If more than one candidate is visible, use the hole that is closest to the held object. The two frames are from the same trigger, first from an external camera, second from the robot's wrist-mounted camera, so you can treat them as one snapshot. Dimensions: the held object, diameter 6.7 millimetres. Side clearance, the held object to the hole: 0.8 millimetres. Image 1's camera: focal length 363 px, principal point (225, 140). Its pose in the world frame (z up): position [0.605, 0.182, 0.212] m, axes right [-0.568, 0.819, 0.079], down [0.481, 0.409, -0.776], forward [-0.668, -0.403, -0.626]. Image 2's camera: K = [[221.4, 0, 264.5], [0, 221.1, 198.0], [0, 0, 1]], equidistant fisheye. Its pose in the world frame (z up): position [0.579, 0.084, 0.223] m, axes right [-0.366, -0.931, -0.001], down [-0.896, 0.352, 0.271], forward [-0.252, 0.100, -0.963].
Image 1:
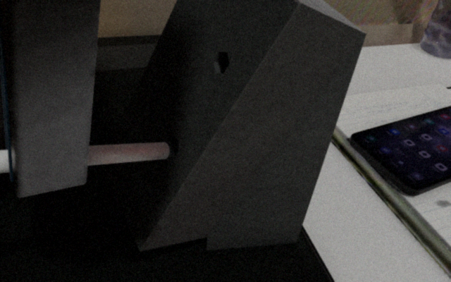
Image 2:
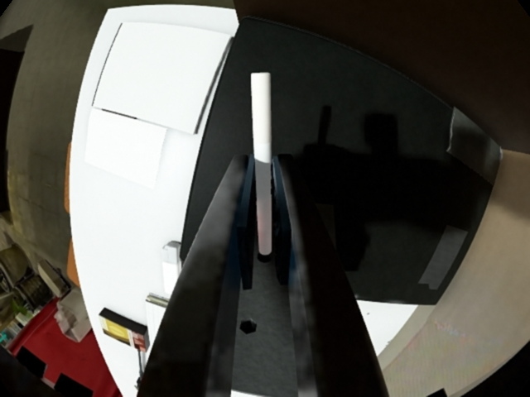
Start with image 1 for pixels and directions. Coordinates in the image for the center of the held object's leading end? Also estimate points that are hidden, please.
(165, 150)
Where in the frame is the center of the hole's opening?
(172, 146)
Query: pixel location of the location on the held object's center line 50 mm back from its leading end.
(26, 159)
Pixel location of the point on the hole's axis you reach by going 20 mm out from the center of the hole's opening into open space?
(126, 146)
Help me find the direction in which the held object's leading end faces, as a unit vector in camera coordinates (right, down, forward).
[0.75, -0.04, 0.66]
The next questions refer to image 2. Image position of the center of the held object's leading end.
(265, 250)
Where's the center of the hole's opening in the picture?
(264, 256)
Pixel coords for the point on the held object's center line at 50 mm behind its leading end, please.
(263, 168)
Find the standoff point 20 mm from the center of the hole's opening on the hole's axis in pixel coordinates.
(264, 231)
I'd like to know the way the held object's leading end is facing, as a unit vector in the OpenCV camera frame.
[0.02, 0.82, 0.57]
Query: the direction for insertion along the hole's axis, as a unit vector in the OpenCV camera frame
[0.01, 0.78, 0.62]
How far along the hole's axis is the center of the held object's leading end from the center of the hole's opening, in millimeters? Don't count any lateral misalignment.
2.3 mm
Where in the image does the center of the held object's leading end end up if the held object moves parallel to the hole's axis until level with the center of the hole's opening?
(265, 253)
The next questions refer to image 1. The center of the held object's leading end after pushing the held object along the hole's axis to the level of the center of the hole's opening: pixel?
(170, 150)
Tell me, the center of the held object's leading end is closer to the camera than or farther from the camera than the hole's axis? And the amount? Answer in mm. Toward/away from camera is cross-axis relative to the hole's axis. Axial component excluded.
farther, 1.5 mm
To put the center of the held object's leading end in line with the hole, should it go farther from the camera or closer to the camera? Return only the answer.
closer
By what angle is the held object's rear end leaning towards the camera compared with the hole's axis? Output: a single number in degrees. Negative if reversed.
-2
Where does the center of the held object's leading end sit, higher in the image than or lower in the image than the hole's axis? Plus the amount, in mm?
lower, 1.6 mm
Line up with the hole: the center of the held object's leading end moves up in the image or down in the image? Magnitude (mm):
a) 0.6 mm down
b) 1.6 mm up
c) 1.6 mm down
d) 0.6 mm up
b
